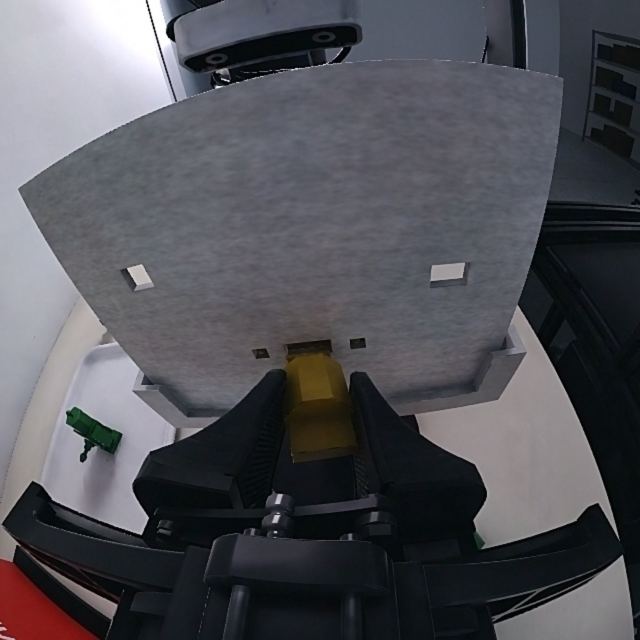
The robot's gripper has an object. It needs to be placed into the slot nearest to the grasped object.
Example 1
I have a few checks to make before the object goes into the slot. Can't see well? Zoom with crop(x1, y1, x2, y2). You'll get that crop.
crop(210, 270, 440, 500)
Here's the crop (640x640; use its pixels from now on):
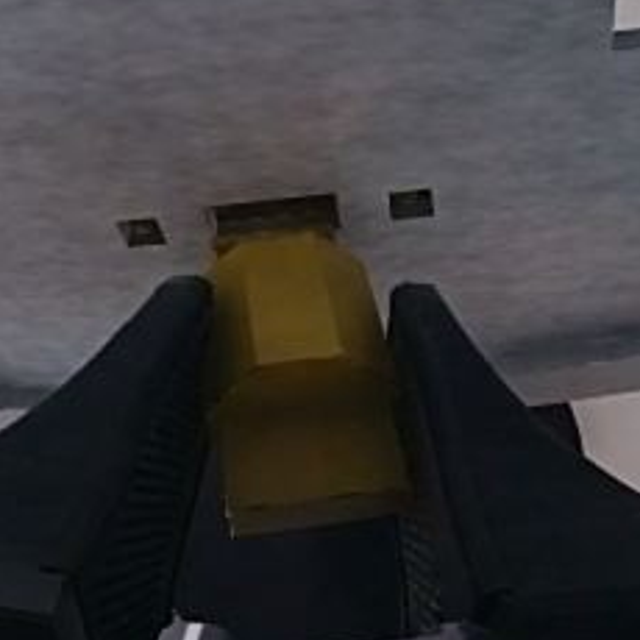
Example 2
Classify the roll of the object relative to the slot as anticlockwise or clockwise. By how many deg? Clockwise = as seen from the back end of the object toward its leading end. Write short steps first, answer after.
Across its leading end, its midline runs from (211, 249) to (333, 235)
Matched to the slot, that would run from (212, 255) to (332, 229)
So it's rolled about 7° clockwise
Final answer: clockwise, 7°
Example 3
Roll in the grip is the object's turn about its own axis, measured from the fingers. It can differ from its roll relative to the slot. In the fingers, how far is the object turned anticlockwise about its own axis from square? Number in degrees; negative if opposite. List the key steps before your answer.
Across its leading end, its midline runs from (211, 249) to (333, 235)
Square in the fingers, that would run from (211, 246) to (333, 238)
So it's rolled about 4° anticlockwise
Final answer: 4
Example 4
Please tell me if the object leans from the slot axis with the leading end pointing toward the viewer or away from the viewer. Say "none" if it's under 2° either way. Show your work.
If it were straight, the object would be seen about 52° from end-on
It's seen about 39° from end-on
Its back end leans 52 - 39 = 13° toward the viewer, so its leading end points away from the viewer
Final answer: away
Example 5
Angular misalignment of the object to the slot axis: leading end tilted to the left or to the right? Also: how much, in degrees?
left, 7°
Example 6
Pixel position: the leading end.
(272, 242)
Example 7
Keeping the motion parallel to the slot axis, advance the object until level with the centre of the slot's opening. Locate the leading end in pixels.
(272, 220)
